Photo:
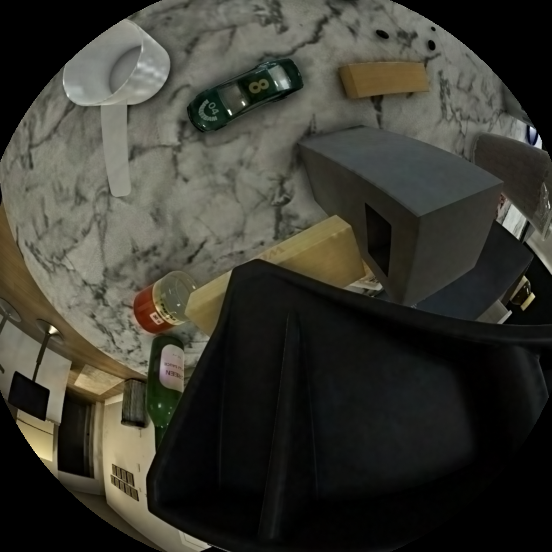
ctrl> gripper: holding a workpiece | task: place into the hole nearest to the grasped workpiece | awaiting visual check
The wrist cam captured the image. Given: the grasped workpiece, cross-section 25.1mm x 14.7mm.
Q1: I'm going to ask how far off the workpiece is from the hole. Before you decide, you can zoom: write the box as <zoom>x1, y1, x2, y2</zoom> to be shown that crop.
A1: <zoom>90, 110, 430, 450</zoom>
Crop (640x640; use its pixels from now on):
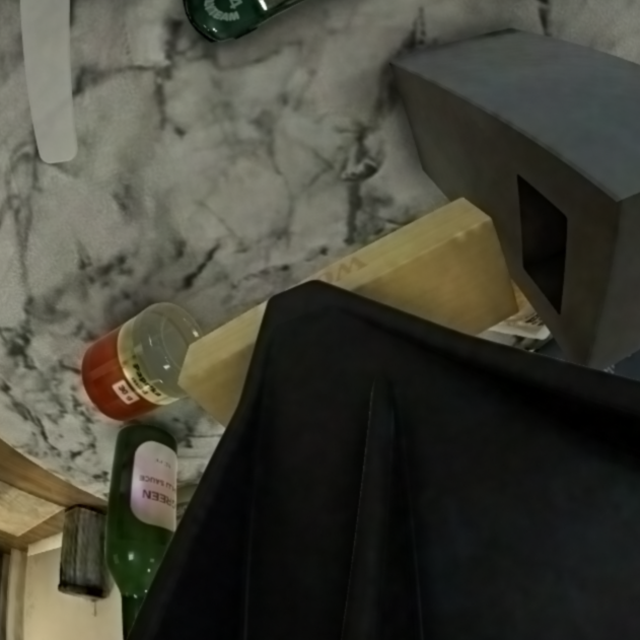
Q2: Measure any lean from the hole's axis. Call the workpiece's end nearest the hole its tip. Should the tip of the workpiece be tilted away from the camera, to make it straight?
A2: Yes
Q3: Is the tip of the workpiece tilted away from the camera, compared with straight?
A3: No
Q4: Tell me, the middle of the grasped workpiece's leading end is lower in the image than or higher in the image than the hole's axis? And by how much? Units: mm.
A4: 2.6 mm higher
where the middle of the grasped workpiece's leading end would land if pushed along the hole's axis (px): (531, 238)
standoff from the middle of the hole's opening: 10.0 mm
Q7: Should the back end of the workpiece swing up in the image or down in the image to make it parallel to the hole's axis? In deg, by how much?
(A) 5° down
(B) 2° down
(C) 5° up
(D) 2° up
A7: C
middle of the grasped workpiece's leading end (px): (493, 254)
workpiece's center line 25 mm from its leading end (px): (393, 305)
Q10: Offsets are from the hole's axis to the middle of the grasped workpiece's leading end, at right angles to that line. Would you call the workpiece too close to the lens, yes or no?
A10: No
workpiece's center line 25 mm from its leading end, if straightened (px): (389, 297)
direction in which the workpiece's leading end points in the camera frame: [0.88, -0.45, -0.15]
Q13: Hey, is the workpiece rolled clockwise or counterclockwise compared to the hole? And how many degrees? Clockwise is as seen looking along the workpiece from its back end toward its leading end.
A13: 13° counterclockwise
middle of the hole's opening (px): (541, 247)
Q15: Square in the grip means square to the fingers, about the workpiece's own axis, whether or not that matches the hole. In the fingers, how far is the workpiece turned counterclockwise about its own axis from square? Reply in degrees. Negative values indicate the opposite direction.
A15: 12
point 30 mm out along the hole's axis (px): (416, 299)
